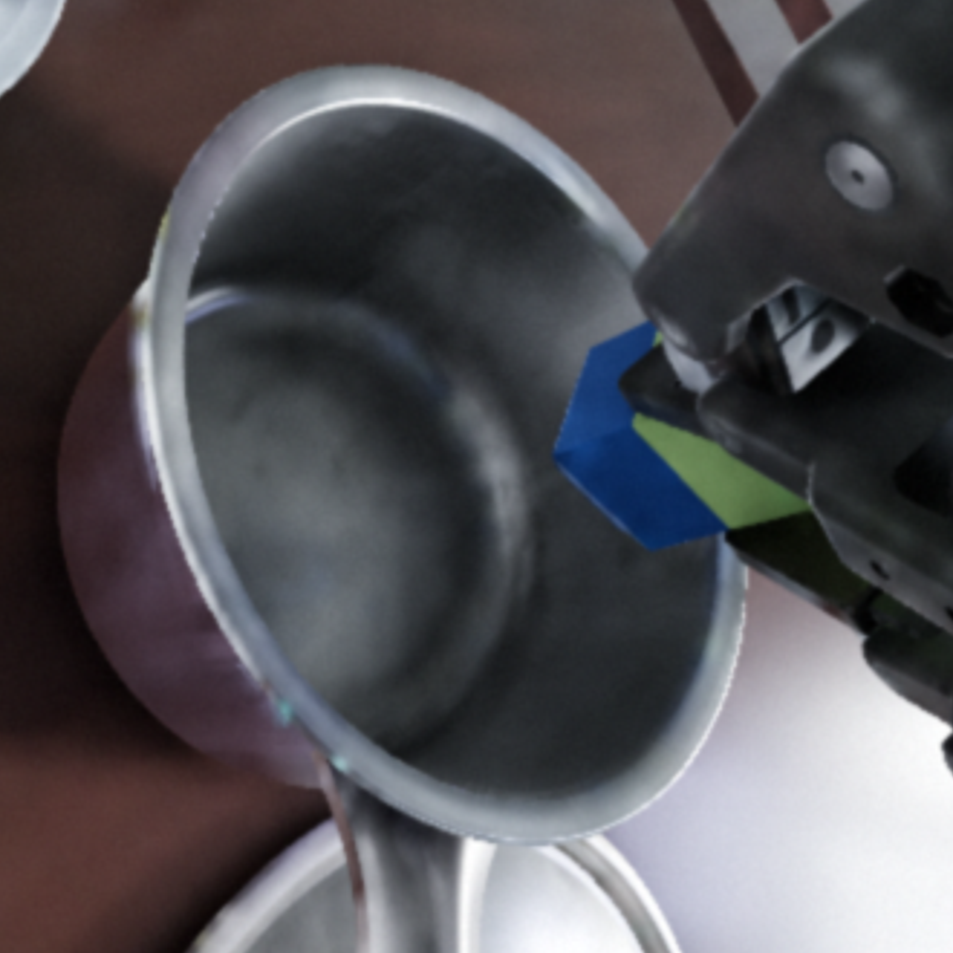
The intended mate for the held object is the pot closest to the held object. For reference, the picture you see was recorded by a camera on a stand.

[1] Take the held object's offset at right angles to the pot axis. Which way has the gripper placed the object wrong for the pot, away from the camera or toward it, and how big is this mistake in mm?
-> Away from the camera, 18 mm.

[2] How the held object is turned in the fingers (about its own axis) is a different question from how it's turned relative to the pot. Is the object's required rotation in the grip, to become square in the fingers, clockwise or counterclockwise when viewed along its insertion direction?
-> Clockwise

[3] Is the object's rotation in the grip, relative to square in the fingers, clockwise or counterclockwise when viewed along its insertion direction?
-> Counterclockwise

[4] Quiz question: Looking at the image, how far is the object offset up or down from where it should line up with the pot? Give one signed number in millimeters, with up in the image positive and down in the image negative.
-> -14 mm

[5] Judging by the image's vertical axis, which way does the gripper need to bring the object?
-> Up
